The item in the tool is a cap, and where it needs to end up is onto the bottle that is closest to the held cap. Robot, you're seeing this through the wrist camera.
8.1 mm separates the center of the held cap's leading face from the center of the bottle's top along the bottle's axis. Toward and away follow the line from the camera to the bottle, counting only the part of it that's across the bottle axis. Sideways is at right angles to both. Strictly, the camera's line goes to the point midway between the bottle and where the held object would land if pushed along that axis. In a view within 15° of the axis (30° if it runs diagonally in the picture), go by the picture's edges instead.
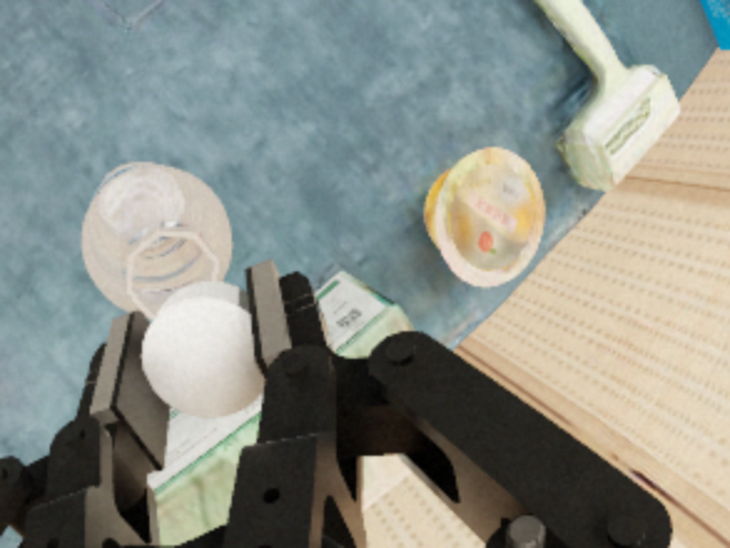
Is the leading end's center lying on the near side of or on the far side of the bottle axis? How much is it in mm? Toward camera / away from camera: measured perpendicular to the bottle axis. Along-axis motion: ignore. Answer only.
far side, 17.2 mm
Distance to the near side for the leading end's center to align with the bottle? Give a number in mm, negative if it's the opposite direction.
17.2
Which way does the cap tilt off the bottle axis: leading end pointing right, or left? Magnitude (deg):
right, 16°
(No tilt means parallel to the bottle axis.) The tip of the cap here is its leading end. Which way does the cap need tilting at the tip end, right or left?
Left
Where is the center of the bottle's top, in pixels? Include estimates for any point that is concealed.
(172, 276)
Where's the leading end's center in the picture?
(212, 339)
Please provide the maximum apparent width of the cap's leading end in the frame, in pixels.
121 px
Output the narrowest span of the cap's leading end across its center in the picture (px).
111 px
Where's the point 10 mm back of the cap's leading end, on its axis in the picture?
(207, 355)
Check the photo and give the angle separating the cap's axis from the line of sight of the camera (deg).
23°
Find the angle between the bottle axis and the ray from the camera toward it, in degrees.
13°
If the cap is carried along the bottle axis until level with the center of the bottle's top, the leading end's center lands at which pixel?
(207, 330)
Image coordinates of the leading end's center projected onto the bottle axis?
(175, 283)
